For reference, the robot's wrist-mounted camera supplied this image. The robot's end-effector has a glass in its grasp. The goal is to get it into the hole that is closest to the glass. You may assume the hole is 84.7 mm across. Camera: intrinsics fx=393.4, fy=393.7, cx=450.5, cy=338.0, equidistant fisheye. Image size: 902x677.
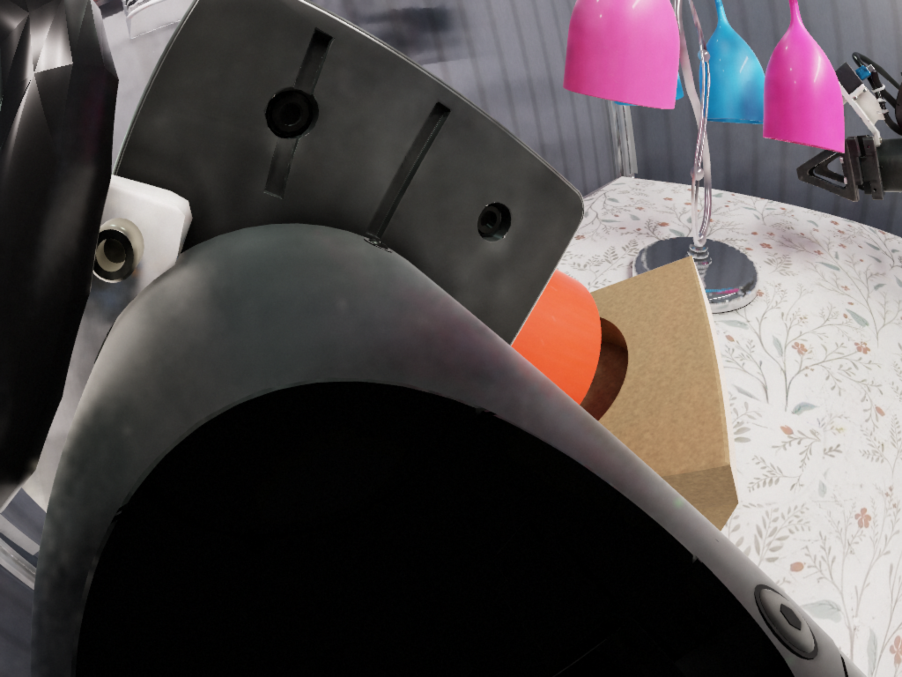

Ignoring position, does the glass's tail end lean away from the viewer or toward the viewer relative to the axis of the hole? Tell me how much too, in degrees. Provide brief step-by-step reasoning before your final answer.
Leading end at [531, 357]
10 mm back along its center line: [515, 351]
If it were straight, that would be at [519, 343]
The difference has a component of 1.4 px toward the viewer
At about 1.21 px/mm, that's 1.4 / 1.21 = 1.2 mm
Its tail end leans asin(1.2 / 10) = 7° that way, so its leading end points away from the viewer
=> toward, 7°
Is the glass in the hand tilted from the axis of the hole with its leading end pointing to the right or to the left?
right
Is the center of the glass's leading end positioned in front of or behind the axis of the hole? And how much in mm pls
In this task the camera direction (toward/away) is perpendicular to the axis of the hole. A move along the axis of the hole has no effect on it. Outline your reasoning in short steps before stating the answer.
Leading end at [531, 357], hole at [547, 378]
Gap along the axis ≈ 15.8 mm
Pushed straight in, it lands at [547, 377]
Its miss has a component of 0.4 px away from the viewer
Scale that way ≈ 1.3 px/mm
Offset = 0.4 / 1.3 = 0.3 mm
=> behind, 0.3 mm
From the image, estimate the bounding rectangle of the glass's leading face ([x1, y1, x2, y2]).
[478, 275, 602, 445]
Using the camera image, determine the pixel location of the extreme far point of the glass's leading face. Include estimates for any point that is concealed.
[496, 321]
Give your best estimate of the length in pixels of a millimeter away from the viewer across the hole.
1.3
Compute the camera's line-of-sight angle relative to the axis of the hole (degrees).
51°
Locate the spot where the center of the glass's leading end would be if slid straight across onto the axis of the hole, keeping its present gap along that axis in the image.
[530, 358]
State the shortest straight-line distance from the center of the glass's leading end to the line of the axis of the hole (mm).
0.8 mm
